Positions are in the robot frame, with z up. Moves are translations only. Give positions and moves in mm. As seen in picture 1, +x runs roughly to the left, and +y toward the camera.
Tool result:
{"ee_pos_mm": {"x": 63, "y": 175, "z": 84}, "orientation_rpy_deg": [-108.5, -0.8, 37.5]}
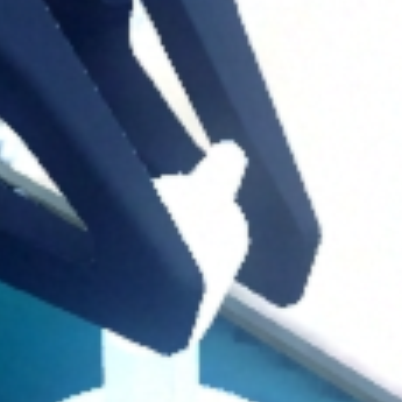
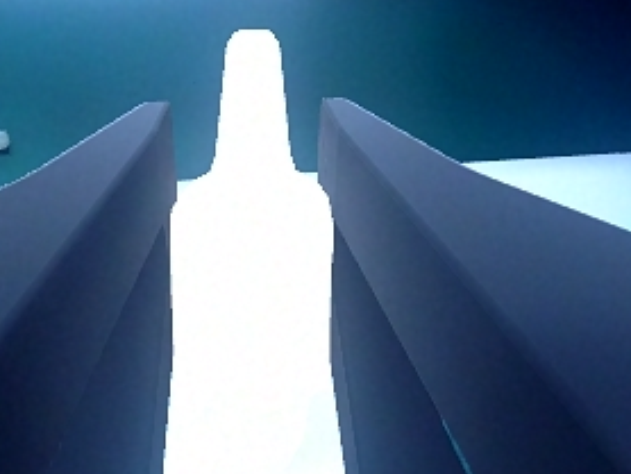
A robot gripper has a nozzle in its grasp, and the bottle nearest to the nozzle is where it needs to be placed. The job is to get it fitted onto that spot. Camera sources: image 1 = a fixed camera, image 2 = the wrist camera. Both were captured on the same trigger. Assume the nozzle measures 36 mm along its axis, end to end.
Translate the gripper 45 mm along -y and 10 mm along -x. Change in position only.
{"x": -10, "y": -45, "z": 0}
